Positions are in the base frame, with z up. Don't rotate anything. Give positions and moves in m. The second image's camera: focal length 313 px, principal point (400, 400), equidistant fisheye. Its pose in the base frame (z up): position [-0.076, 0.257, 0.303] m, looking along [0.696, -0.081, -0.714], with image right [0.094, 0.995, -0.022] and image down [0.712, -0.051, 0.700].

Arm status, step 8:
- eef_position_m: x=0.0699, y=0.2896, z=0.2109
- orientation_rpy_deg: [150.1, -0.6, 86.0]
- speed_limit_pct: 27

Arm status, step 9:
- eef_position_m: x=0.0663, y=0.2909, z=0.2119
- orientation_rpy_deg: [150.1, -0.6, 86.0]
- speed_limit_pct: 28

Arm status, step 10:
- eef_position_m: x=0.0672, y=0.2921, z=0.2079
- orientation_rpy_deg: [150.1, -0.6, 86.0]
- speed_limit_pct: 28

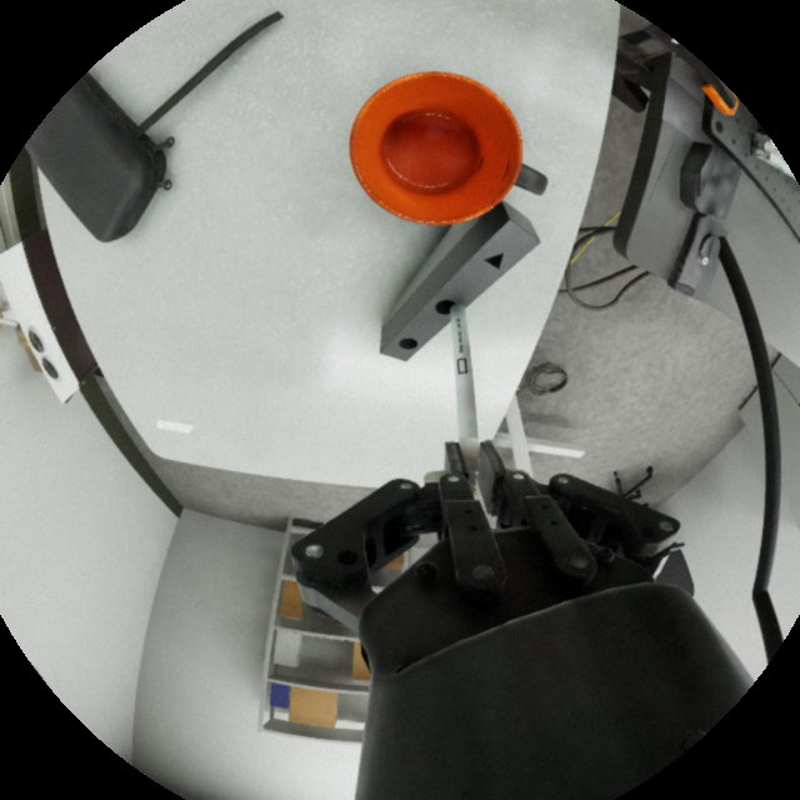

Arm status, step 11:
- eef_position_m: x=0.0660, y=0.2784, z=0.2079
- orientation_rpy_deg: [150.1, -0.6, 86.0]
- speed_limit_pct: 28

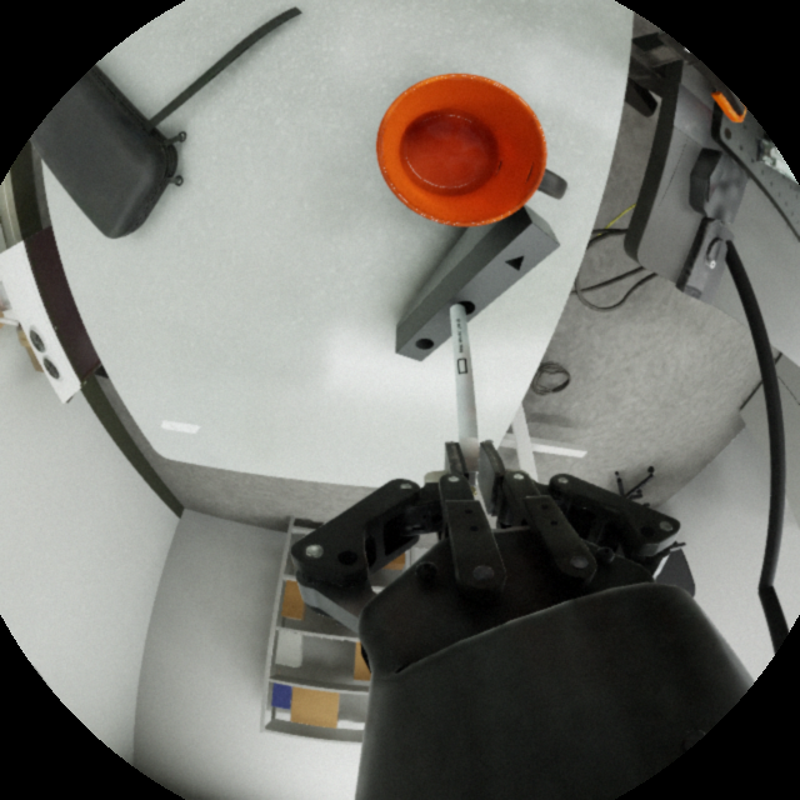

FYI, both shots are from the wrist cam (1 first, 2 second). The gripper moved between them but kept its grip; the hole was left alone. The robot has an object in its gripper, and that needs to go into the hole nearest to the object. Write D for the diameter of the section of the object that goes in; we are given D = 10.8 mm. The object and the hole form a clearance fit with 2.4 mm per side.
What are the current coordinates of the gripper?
x=0.0660, y=0.2784, z=0.2079
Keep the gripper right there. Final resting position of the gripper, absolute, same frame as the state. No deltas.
x=0.0660, y=0.2784, z=0.2079
